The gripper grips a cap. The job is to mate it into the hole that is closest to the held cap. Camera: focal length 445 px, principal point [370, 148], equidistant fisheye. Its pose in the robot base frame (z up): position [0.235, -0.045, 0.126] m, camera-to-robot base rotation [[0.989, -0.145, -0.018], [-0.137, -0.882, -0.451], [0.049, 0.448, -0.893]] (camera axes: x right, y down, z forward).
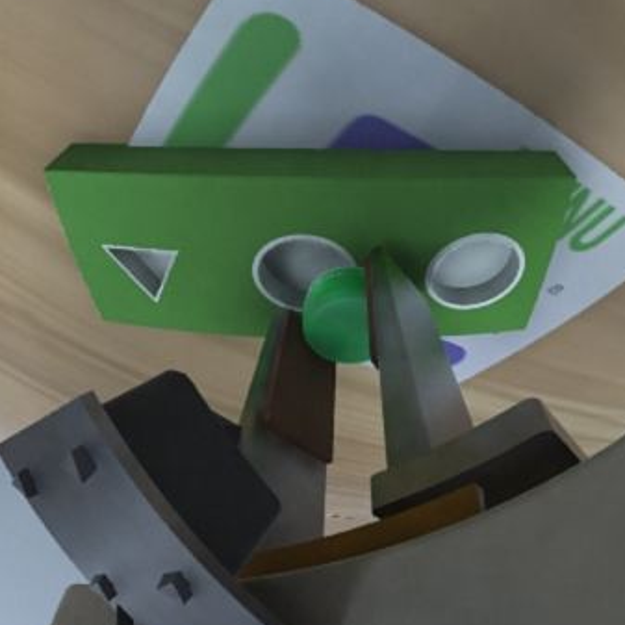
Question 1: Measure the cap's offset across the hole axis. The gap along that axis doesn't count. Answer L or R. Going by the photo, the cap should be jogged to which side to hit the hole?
L

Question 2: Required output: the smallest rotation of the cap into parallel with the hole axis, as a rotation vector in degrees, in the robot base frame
[10, -2, 0]

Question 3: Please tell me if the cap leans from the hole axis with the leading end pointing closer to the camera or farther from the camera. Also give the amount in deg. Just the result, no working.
Farther, 10°

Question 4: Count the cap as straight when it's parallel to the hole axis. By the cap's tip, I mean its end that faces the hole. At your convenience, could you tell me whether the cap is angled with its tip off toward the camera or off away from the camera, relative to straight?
Away

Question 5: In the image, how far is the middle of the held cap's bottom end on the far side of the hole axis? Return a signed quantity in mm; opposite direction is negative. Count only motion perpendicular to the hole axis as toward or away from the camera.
8.0

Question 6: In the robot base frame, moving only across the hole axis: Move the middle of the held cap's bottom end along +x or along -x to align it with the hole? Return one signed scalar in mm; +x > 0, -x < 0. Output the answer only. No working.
-12.8

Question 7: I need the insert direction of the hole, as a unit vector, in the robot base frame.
[0.00, 0.00, -1.00]

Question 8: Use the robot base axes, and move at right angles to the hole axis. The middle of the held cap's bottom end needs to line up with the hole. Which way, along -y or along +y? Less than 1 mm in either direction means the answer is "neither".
+y

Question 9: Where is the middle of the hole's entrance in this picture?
[305, 276]

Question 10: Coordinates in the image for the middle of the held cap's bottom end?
[350, 303]

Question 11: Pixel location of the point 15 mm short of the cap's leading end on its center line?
[351, 331]

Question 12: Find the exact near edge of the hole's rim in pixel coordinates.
[305, 239]

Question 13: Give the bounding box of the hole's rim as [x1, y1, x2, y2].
[257, 239, 352, 308]

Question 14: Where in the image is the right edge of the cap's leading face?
[394, 304]

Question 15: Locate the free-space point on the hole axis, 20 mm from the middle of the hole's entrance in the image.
[300, 322]

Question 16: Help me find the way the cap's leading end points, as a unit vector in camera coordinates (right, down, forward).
[-0.06, -0.28, 0.96]

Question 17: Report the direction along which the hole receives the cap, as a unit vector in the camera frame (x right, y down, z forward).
[-0.05, -0.45, 0.89]

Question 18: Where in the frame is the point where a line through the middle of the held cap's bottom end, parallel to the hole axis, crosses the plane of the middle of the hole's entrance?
[349, 295]

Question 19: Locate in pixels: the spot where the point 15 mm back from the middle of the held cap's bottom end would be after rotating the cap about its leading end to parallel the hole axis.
[350, 337]
